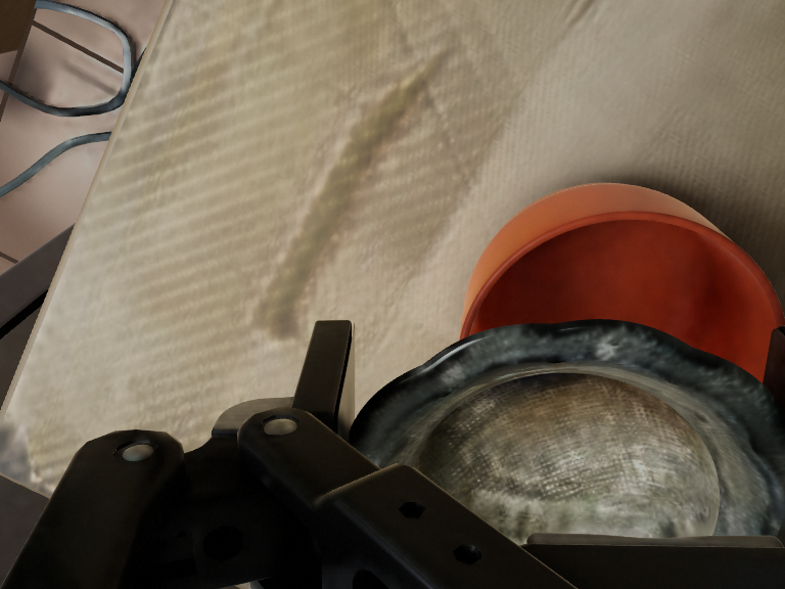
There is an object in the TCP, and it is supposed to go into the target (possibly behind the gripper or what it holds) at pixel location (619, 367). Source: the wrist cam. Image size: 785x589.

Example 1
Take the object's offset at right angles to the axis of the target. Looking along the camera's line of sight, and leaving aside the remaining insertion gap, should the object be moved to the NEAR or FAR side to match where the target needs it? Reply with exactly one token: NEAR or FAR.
NEAR
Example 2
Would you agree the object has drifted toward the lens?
No
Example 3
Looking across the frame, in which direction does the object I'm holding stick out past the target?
To the left.
